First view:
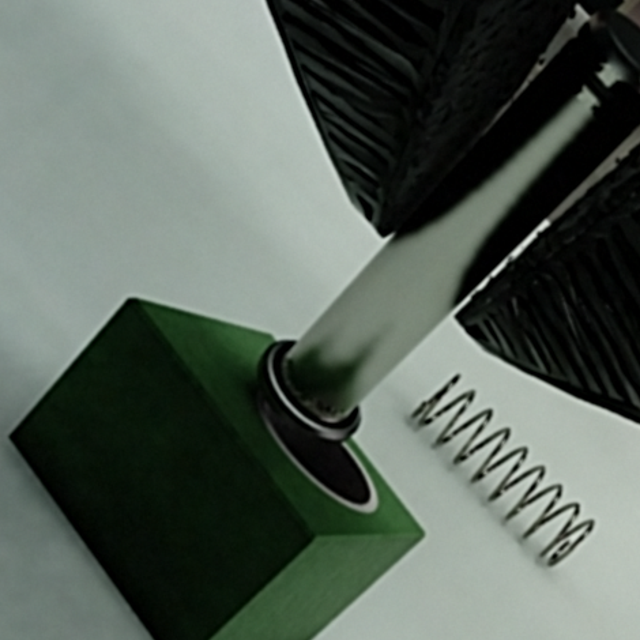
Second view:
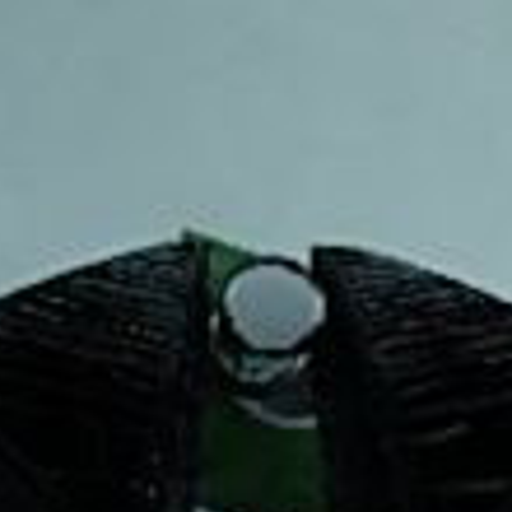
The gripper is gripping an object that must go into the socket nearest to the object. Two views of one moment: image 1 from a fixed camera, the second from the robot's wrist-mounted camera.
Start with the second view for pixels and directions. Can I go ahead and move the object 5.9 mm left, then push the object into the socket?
Not yet. That move goes the wrong way. Swing the object's rear end 2.2° left and 19.3° farther from the camera, pivoting on its leading end. Move the object 5.9 mm right. Then push it straight in.
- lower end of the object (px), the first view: (305, 396)
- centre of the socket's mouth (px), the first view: (318, 449)
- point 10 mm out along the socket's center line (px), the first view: (373, 395)
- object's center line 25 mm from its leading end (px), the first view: (429, 267)
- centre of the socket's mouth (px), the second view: (294, 358)
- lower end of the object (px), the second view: (254, 346)
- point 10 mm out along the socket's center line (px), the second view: (298, 331)
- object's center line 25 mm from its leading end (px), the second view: (260, 333)
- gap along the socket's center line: 3.5 mm
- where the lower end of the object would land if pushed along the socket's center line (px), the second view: (254, 355)
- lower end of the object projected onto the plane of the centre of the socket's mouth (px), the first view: (287, 415)
